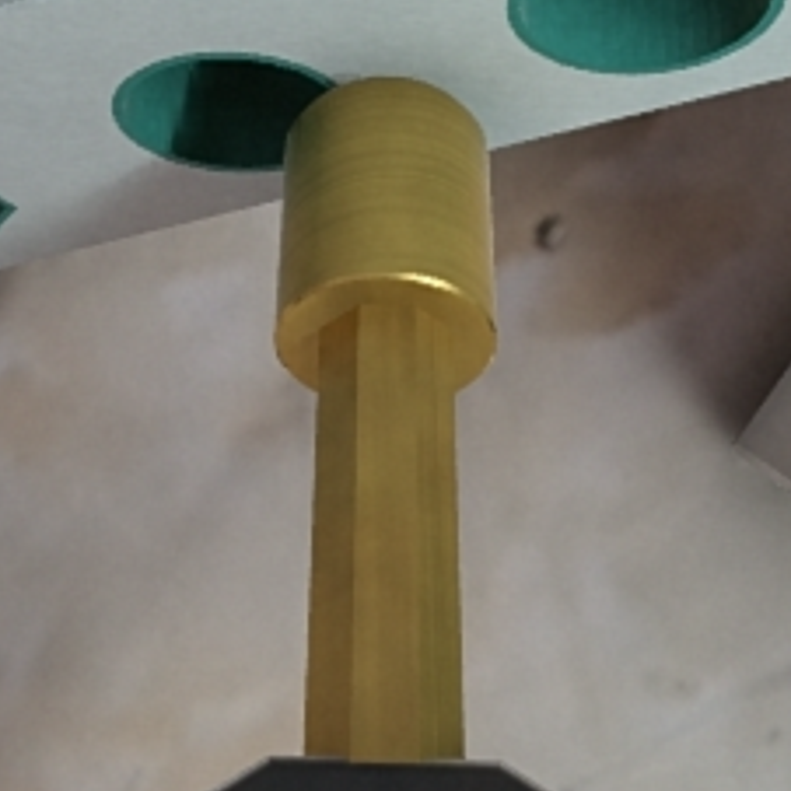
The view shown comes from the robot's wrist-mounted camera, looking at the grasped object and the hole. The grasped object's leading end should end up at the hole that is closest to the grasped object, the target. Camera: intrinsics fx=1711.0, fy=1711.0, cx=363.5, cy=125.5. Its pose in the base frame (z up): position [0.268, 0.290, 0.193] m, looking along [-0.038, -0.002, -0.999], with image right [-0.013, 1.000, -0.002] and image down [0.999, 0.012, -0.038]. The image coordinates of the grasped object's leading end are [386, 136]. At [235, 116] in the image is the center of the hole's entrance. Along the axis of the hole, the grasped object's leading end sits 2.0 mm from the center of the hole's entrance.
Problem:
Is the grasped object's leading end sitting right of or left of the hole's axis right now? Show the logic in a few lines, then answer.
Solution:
Leading end at [386, 136], hole at [235, 116]
Gap along the axis ≈ 2.0 mm
Pushed straight in, it lands at [386, 116]
Its miss has a component of 151.6 px right
Scale that way ≈ 11.7 px/mm
Offset = 151.6 / 11.7 = 13.0 mm
Answer: Right
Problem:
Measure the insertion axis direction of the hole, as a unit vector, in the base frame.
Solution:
[-0.89, 0.00, -0.45]
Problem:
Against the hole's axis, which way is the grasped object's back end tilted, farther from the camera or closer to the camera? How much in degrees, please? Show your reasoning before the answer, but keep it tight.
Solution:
If it were straight, the grasped object would be seen about 61° from end-on
It's seen about 46° from end-on
Its back end leans 61 - 46 = 15° closer to the camera, so its leading end points farther from the camera
Answer: Closer, 15°
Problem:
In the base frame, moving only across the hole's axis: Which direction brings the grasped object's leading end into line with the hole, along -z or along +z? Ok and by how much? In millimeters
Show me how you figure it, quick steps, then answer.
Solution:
Move right ≈ -13.0 mm, along [0.02, 1.00, -0.03]
Move farther from the camera ≈ 0.9 mm, along [0.45, -0.04, -0.89]
z: -13.0 × -0.03 + 0.9 × -0.89 = -0.4 mm
Answer: -z, 0.4 mm
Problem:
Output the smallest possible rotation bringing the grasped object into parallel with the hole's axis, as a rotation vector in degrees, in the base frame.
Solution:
[0, 15, 0]
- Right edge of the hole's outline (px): [346, 119]
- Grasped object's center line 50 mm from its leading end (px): [383, 696]
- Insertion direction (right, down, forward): [0.01, -0.87, 0.49]
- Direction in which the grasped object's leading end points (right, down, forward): [0.01, -0.72, 0.70]
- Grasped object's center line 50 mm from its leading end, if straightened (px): [381, 757]
